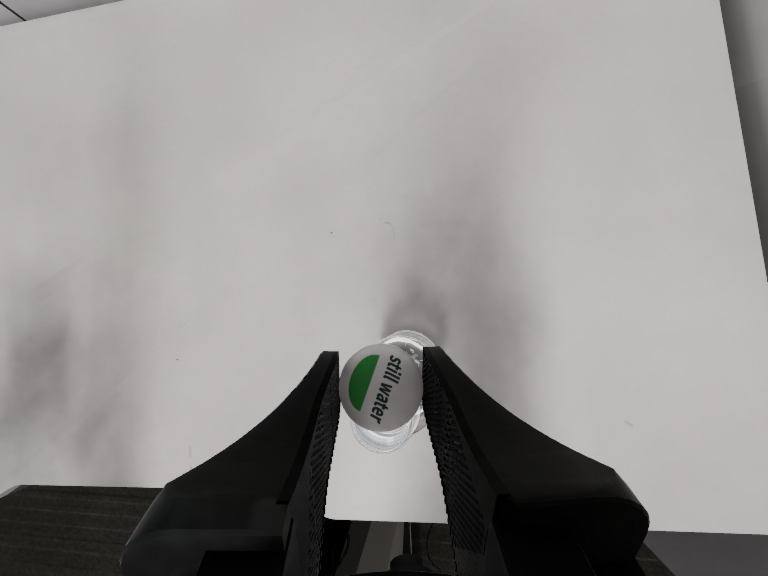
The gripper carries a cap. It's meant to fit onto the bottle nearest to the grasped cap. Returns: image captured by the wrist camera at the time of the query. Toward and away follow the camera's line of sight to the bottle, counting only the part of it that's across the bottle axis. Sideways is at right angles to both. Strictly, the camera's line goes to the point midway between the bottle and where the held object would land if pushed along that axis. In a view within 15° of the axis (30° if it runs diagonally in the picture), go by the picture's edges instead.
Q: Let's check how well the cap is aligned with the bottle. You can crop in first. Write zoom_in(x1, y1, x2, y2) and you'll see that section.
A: zoom_in(290, 270, 530, 510)
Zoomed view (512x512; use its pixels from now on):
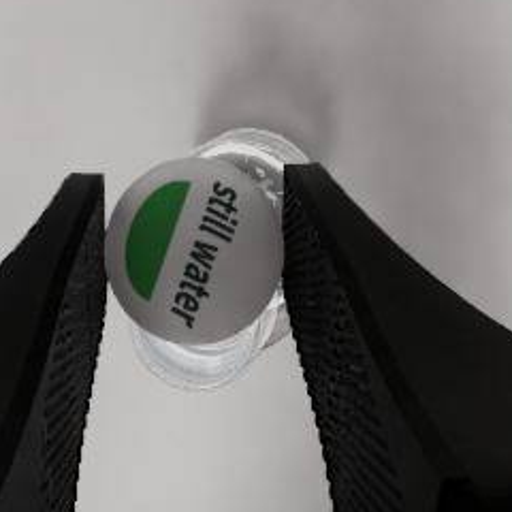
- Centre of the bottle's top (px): (192, 324)
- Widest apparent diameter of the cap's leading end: 175 px
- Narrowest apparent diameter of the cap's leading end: 168 px
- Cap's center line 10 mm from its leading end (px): (194, 248)
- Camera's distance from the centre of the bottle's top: 14.2 cm
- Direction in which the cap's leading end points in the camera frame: [-0.01, 0.18, 0.98]
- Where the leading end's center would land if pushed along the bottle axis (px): (199, 235)
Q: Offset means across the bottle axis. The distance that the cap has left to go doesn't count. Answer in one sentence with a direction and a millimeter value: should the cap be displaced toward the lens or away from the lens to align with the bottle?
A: It should be displaced 15.4 mm away from the lens.
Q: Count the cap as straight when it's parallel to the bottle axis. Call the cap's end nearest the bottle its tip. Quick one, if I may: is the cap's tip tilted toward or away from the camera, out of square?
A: Away
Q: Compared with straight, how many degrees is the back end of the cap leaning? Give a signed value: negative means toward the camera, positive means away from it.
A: -9°
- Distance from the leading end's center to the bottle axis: 17.0 mm
